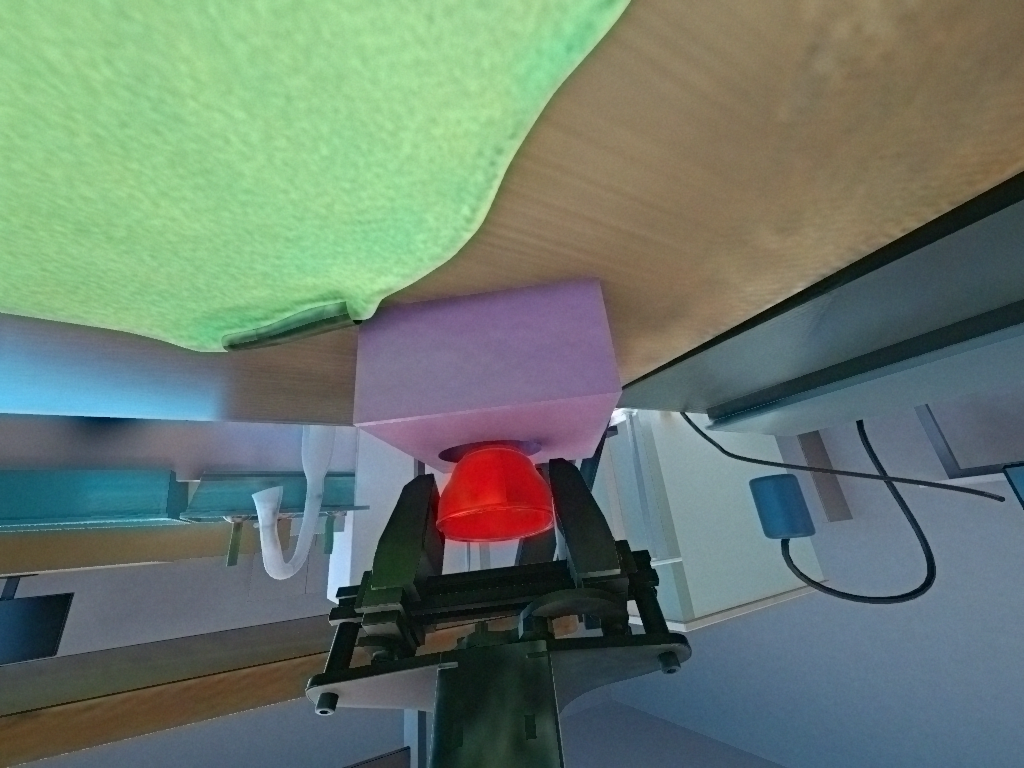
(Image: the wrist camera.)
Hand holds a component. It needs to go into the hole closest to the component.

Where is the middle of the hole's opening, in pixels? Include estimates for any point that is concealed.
(490, 453)
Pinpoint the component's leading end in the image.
(492, 457)
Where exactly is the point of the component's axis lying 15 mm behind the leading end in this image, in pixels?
(495, 492)
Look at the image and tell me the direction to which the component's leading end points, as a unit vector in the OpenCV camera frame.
[-0.09, -0.82, 0.57]
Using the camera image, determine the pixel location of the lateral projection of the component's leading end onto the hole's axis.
(491, 459)
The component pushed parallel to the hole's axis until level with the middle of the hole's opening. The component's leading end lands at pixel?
(492, 451)
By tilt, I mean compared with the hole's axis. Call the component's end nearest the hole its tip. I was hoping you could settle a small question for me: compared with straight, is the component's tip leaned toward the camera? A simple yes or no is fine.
No
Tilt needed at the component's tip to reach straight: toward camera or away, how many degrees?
Toward, 13°
